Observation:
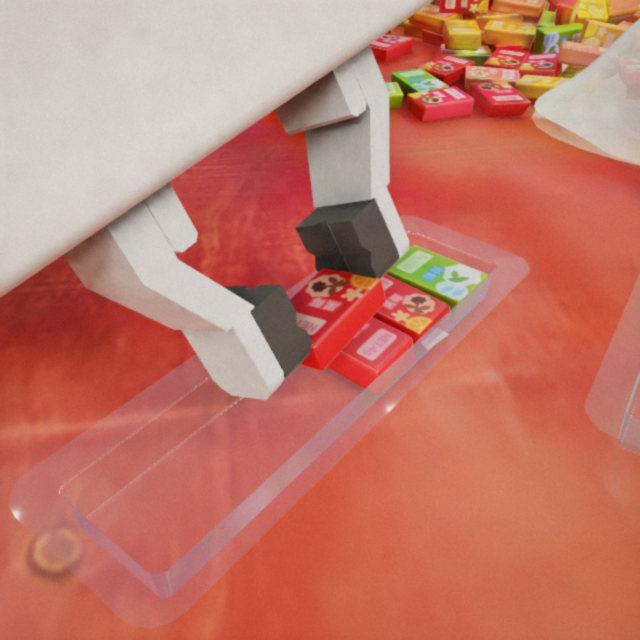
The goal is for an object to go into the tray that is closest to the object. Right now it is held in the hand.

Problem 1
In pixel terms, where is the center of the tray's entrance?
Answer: (318, 356)

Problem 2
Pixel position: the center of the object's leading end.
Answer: (327, 328)

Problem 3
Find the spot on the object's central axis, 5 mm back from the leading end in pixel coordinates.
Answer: (321, 310)

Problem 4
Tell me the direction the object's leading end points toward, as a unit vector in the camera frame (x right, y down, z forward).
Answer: [0.25, 0.78, 0.58]

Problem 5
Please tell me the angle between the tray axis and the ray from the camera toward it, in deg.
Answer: 48

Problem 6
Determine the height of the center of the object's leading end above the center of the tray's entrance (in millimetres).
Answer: 9.0

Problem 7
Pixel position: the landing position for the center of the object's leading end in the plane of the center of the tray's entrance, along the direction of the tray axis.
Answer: (326, 358)

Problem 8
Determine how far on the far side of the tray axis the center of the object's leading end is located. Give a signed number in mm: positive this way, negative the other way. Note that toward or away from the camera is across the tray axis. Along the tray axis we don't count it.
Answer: -0.4

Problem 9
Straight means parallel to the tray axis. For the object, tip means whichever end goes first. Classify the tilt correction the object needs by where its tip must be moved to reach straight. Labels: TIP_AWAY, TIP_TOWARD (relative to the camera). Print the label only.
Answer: TIP_AWAY

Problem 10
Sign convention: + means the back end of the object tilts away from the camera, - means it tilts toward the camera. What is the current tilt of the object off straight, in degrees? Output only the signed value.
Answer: +2

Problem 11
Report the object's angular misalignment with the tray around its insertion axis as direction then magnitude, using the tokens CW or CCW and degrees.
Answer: CCW 2

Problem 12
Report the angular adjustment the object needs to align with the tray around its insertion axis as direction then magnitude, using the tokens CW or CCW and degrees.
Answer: CW 2

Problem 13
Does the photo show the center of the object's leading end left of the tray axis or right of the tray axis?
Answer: right

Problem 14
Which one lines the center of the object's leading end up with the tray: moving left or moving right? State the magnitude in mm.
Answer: 1.8 mm left

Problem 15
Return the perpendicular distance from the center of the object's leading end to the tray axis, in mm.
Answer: 1.9
